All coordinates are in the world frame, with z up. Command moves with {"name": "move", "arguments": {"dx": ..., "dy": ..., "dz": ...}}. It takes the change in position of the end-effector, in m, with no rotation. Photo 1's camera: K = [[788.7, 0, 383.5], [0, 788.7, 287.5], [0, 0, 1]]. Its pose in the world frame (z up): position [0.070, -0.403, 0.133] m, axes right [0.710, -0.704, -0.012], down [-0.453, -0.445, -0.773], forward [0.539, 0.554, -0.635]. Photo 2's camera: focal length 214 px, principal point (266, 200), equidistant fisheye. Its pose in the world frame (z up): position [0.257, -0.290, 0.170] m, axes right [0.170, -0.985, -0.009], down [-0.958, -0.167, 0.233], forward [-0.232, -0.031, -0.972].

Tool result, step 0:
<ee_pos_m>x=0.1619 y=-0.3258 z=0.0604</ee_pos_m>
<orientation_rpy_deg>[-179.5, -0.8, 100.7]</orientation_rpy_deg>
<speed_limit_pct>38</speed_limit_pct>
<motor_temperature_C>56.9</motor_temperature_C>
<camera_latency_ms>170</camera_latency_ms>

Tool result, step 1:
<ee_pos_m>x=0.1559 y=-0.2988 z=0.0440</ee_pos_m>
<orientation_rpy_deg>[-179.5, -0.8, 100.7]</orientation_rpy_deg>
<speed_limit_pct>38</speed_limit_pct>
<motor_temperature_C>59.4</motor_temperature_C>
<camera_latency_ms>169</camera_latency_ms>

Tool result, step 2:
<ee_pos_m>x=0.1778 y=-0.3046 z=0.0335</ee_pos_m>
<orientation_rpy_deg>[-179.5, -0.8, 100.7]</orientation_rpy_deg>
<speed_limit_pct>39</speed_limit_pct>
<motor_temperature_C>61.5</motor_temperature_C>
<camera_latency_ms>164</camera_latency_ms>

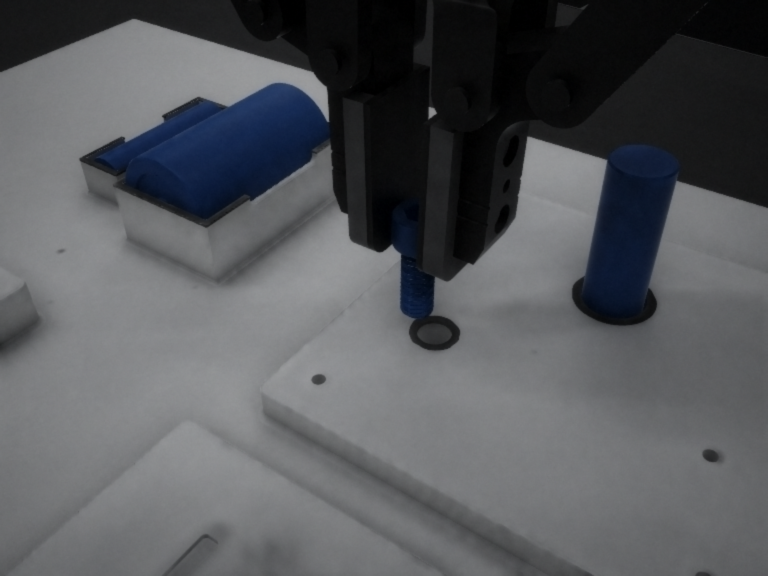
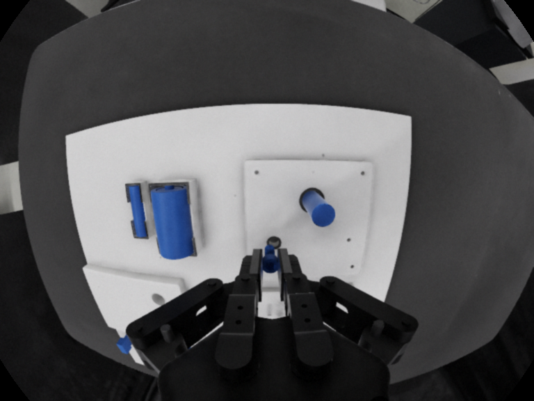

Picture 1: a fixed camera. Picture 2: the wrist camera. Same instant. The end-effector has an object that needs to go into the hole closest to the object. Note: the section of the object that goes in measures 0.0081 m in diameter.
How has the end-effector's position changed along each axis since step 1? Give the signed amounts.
x=0.0219 y=-0.0058 z=-0.0105

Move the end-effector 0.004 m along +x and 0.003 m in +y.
{"name": "move", "arguments": {"dx": 0.0040, "dy": 0.0030, "dz": 0.0000}}
